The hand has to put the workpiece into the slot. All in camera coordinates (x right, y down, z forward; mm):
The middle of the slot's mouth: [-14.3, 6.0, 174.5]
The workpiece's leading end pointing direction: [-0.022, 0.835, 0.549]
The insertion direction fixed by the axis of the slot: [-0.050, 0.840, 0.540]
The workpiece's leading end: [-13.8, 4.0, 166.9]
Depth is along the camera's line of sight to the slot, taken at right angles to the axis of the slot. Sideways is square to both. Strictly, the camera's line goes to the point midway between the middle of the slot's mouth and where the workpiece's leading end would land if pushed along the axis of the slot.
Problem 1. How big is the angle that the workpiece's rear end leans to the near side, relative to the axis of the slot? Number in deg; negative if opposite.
1

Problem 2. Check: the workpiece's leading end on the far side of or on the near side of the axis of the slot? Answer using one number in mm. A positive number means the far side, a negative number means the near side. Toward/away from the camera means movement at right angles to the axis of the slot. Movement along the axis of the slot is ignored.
-5

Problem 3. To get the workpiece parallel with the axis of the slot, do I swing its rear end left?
no
